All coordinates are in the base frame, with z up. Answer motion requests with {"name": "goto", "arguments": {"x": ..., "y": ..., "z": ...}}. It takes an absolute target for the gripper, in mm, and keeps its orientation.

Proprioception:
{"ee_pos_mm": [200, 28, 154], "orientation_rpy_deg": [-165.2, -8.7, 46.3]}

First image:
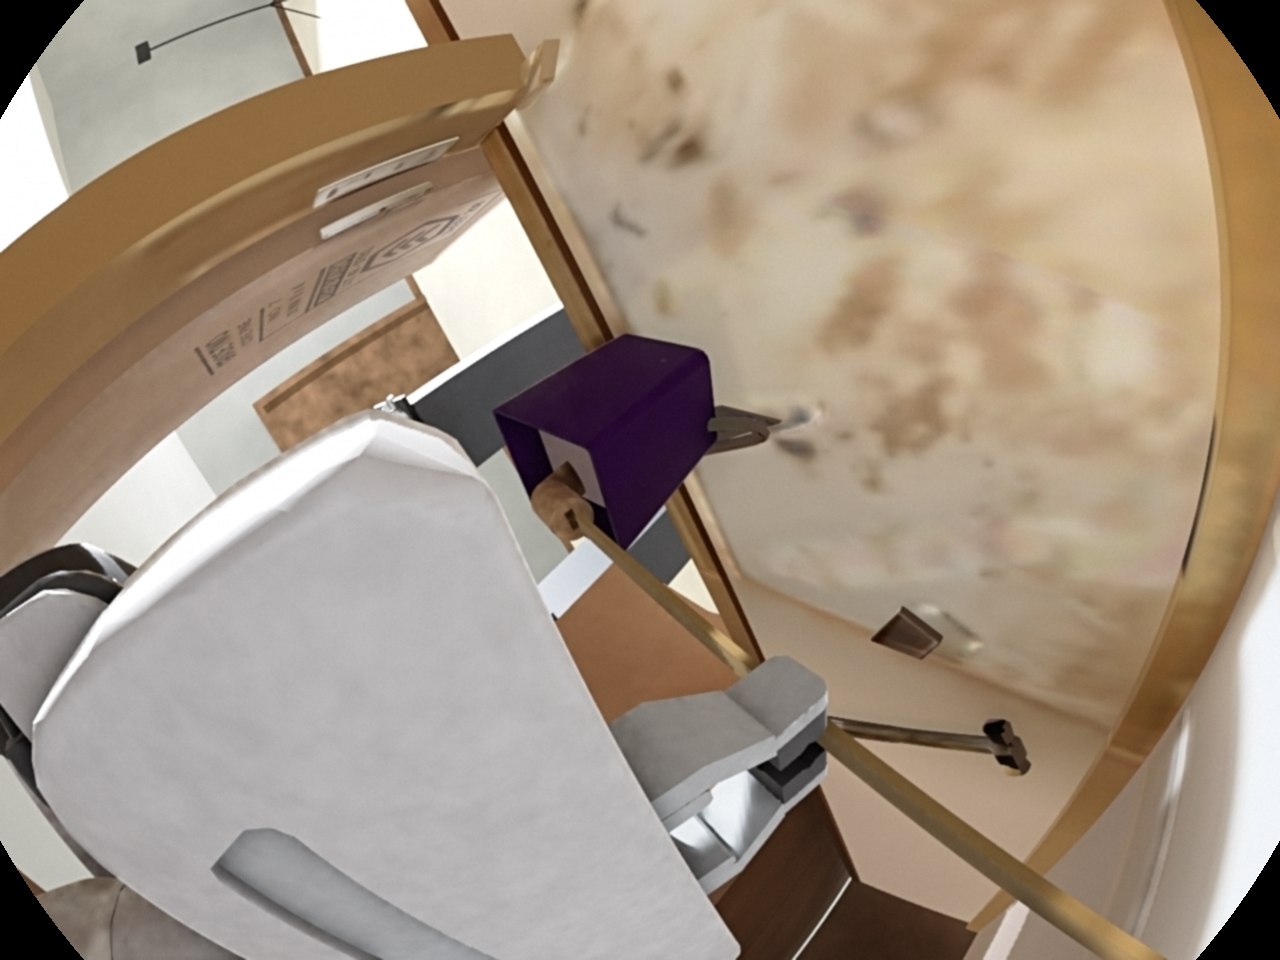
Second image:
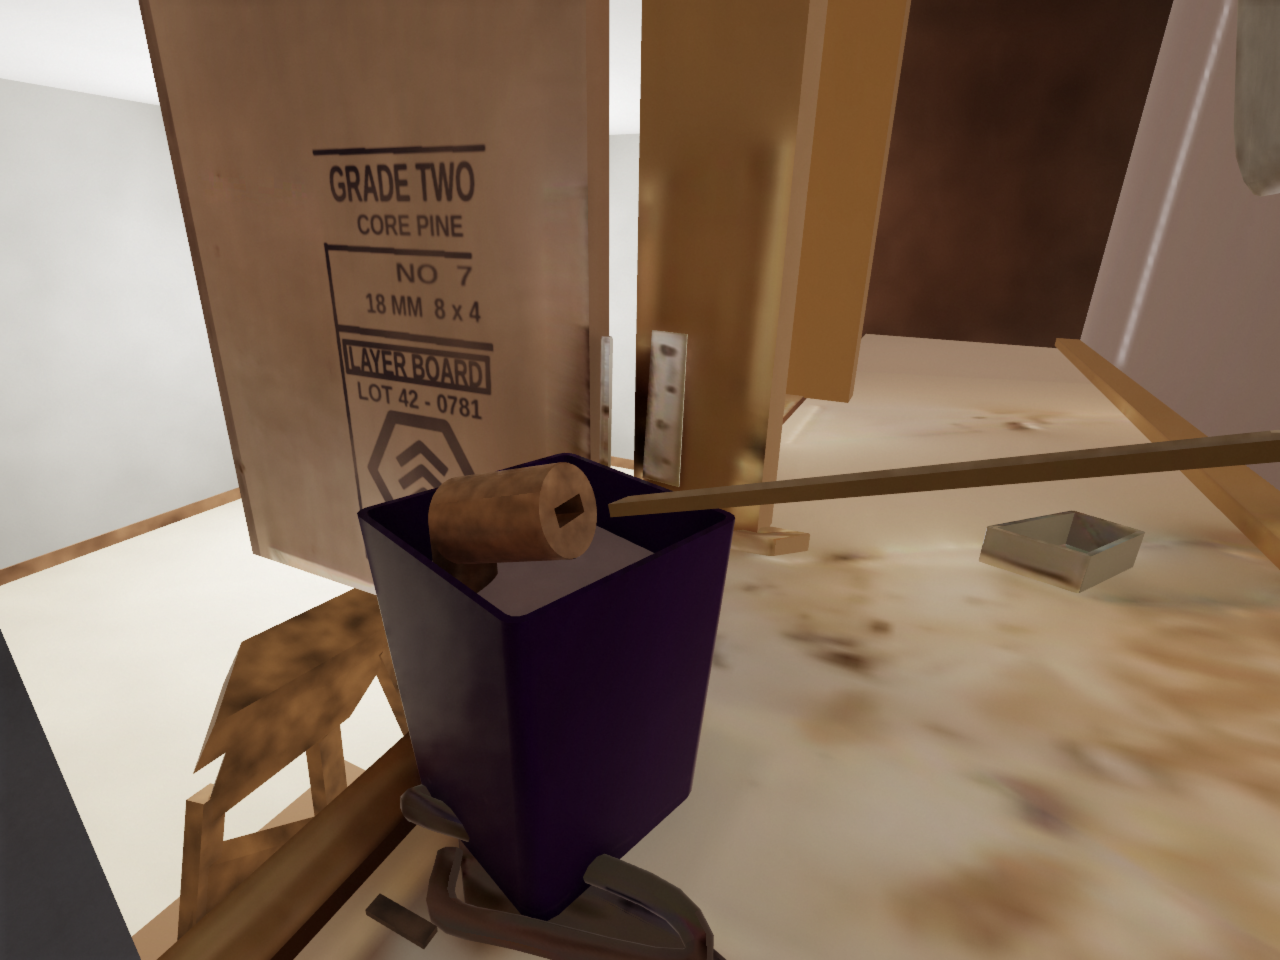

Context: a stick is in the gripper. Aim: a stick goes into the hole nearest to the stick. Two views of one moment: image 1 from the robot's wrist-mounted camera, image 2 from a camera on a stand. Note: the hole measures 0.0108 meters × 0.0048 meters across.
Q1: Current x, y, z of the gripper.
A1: [200, 28, 154]
